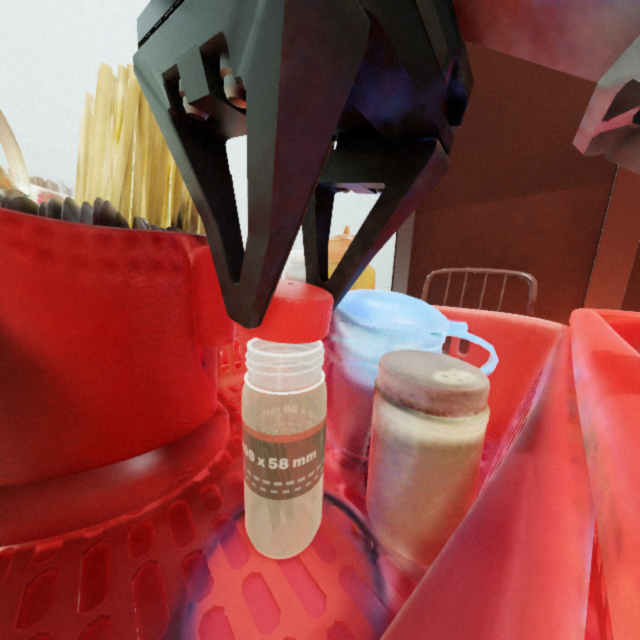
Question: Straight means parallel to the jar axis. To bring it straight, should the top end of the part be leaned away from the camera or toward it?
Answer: Lean it 9 degrees away from the camera.
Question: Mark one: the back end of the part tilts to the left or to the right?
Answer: right
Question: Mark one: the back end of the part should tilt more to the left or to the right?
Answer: left
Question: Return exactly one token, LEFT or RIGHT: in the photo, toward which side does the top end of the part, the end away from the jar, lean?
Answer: RIGHT
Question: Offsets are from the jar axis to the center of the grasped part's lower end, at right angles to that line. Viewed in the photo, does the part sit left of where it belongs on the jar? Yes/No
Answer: Yes
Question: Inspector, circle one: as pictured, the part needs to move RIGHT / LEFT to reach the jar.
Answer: Right
